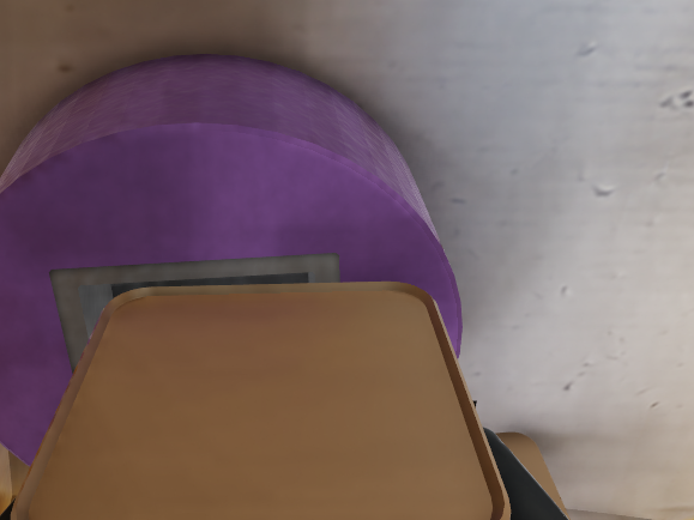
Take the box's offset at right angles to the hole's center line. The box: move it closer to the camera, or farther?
Farther
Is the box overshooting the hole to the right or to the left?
right
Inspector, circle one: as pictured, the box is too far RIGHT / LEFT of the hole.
Right
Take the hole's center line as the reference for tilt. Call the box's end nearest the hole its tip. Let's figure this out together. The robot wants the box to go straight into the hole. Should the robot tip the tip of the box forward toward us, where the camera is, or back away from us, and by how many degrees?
Forward toward us, 8 degrees.
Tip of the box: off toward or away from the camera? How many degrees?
Away, 8°
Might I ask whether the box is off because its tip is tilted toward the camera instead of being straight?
No
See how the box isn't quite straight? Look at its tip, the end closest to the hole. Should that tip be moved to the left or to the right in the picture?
Left
